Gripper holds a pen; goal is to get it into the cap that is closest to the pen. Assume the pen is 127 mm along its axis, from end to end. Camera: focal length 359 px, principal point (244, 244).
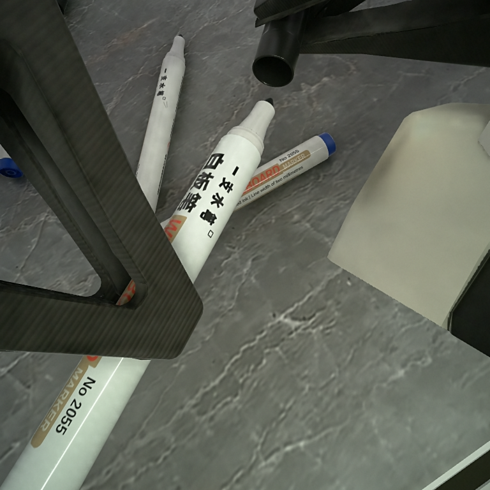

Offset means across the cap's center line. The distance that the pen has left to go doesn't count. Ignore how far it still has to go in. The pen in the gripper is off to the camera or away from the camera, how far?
Away from the camera, 2.3 mm.
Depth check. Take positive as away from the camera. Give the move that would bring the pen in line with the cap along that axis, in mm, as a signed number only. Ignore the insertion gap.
-2.3
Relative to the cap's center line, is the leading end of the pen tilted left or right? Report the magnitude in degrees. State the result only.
Right, 12.0 deg
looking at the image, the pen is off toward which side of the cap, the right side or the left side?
the right side
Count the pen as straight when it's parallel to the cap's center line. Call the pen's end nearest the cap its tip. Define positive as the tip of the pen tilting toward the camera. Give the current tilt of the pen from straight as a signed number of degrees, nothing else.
-7.4
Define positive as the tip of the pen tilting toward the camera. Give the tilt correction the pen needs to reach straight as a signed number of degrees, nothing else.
7.4
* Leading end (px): (271, 99)
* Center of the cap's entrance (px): (272, 72)
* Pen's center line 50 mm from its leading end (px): (199, 219)
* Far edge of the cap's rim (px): (269, 84)
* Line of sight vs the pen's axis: 46.4 deg
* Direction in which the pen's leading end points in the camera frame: [0.42, -0.82, 0.38]
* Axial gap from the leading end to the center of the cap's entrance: 8.3 mm
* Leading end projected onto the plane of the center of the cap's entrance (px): (276, 78)
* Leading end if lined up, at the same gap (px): (266, 93)
